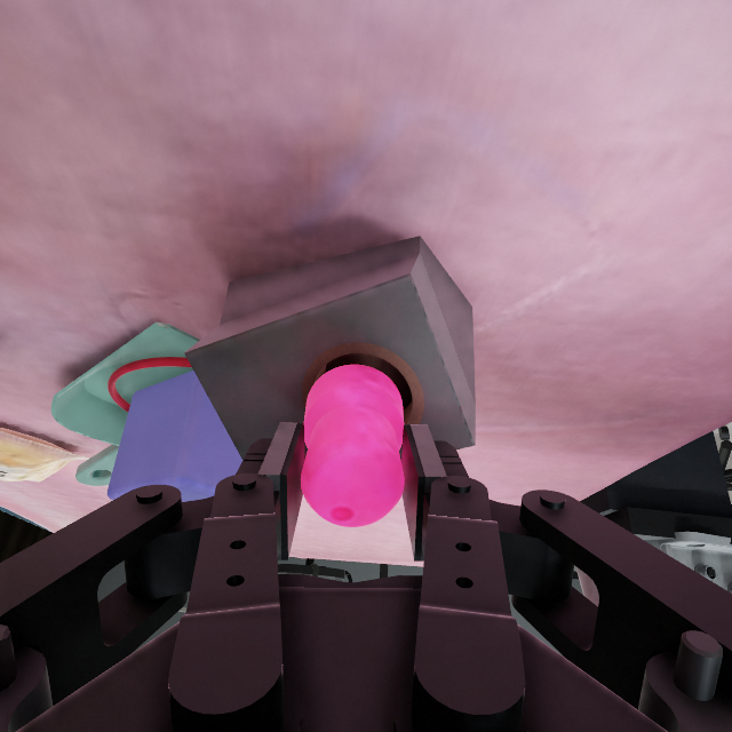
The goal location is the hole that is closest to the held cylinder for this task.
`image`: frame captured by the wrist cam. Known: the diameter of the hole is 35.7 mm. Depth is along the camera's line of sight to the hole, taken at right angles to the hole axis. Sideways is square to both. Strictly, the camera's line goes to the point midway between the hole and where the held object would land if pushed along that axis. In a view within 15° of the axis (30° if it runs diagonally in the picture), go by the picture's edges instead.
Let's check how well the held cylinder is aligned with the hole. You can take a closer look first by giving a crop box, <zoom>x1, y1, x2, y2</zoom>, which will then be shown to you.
<zoom>250, 290, 490, 530</zoom>
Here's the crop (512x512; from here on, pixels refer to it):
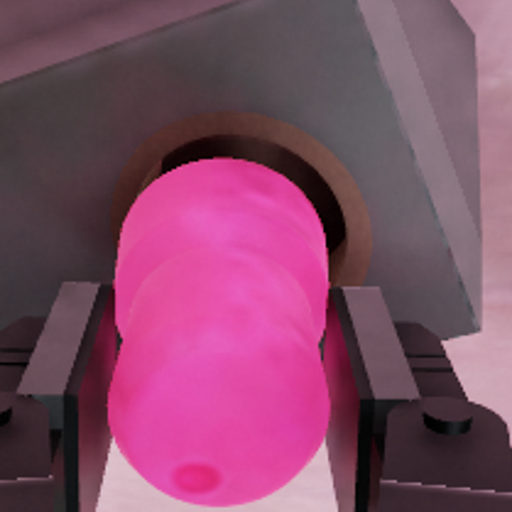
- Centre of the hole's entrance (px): (238, 234)
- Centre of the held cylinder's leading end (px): (222, 246)
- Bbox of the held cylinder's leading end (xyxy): [122, 154, 323, 331]
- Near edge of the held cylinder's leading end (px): (258, 160)
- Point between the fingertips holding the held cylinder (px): (220, 370)
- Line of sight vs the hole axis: 30°
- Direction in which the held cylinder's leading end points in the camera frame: [-0.01, -0.42, 0.91]
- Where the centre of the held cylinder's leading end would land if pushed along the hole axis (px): (227, 234)
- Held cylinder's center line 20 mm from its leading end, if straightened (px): (195, 310)
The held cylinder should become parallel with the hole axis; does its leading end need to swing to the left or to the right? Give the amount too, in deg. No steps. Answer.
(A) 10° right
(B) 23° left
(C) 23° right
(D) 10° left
A
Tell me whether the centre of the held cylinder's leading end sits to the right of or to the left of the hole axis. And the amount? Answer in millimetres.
Left, 1.6 mm
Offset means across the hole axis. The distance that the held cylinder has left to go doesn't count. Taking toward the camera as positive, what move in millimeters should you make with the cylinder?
0.8 mm
